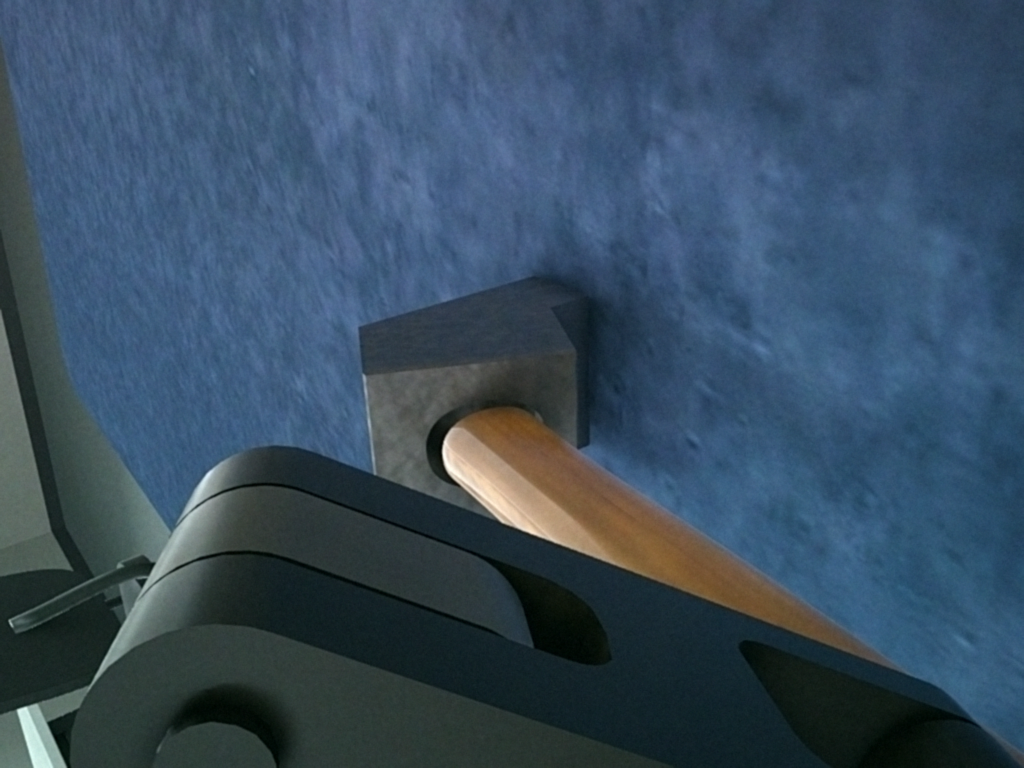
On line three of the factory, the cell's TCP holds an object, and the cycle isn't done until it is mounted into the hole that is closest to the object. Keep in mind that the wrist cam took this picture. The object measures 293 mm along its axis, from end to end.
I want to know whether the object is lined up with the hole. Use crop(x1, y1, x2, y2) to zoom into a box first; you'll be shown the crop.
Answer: crop(370, 220, 830, 680)
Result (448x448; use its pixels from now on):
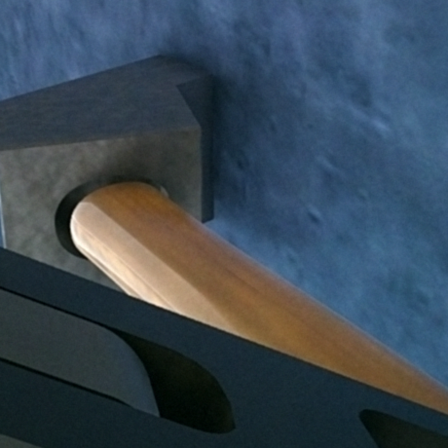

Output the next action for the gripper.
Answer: Tilt the object's tail end 13° left and 7° away from the camera, pivoting on its leading end. Shift the object 2.5 mm away from the camera. Then push it straight in.

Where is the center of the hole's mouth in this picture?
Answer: (113, 218)

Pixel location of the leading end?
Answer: (117, 218)

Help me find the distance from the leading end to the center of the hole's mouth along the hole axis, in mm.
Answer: 5.3 mm

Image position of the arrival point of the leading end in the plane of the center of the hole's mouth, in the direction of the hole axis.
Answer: (114, 209)

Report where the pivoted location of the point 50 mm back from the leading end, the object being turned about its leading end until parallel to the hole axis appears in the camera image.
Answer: (152, 322)
